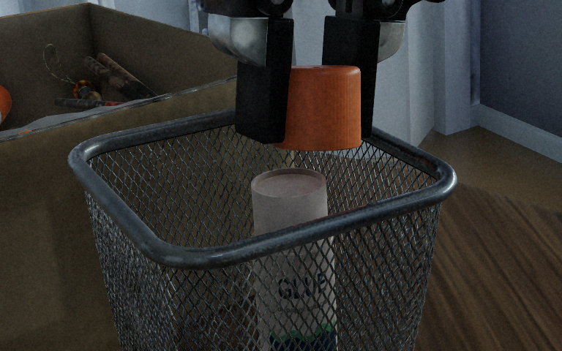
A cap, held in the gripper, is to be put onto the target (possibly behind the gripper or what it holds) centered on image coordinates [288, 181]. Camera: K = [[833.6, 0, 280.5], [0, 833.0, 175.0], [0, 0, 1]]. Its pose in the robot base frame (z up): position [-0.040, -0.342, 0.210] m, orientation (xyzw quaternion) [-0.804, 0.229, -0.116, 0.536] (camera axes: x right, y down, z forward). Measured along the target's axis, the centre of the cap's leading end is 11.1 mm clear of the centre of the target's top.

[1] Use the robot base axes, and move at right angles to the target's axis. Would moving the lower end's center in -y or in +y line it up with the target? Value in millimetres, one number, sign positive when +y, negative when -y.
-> 2.9
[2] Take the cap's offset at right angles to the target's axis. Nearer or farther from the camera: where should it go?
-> nearer
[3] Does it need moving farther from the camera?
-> No.
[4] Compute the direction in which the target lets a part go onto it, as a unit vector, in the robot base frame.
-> [0.00, 0.00, -1.00]
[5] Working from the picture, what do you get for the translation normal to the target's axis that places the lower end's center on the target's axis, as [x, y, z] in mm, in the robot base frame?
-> [-9.3, 2.9, 0.0]
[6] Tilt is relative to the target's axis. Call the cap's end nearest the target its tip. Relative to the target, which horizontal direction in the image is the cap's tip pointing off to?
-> Left
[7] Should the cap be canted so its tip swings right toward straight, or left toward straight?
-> Right
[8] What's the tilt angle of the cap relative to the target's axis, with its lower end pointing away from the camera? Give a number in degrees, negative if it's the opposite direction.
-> -13.9
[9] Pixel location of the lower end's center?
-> (316, 145)
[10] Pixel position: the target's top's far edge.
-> (288, 167)
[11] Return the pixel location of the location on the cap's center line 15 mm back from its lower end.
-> (316, 97)
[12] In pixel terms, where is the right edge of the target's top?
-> (326, 179)
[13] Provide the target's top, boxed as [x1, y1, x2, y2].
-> [251, 167, 326, 197]
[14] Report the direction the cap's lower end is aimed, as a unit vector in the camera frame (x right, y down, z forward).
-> [0.01, 0.99, 0.17]
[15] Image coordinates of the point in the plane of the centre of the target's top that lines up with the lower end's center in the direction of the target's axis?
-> (318, 177)
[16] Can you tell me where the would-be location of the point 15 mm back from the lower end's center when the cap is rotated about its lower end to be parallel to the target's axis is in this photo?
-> (314, 99)
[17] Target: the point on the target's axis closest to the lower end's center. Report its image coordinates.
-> (286, 149)
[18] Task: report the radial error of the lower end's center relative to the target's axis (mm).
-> 9.7
